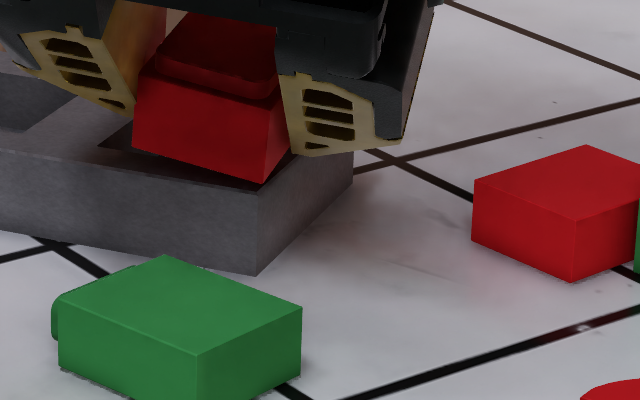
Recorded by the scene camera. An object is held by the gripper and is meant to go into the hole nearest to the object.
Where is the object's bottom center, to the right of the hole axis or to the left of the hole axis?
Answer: right

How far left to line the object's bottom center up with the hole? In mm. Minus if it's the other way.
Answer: +5.0

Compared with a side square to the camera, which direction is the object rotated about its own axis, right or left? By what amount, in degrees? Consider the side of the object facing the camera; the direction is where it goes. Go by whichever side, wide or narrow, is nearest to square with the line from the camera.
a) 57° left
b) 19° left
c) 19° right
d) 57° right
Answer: b

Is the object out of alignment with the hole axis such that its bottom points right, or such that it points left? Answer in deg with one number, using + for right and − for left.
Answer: -3

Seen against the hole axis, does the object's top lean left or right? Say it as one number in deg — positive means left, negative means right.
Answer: -3

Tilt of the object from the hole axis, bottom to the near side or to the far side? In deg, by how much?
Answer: far side, 13°

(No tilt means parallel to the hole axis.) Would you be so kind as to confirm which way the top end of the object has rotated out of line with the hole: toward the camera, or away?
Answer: Toward

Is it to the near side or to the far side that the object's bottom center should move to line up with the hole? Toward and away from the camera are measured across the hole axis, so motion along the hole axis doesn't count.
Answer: far side

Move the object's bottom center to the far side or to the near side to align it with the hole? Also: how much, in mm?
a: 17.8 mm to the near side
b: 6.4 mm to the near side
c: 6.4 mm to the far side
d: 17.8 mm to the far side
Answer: d

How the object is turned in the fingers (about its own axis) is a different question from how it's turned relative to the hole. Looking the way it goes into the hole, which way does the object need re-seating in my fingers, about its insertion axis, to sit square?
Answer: Counterclockwise

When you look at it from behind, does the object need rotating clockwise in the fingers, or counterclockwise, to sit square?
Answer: counterclockwise
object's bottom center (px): (222, 131)
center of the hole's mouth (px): (200, 133)
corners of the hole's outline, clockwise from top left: (96, 146), (161, 98), (302, 120), (243, 171)
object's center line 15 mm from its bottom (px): (227, 75)
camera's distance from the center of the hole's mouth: 56.0 cm
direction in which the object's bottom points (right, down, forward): [-0.10, 0.82, 0.56]
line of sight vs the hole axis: 70°
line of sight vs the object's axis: 57°
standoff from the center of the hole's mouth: 7.1 mm
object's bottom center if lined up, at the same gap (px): (201, 104)
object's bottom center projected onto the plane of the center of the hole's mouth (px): (222, 160)
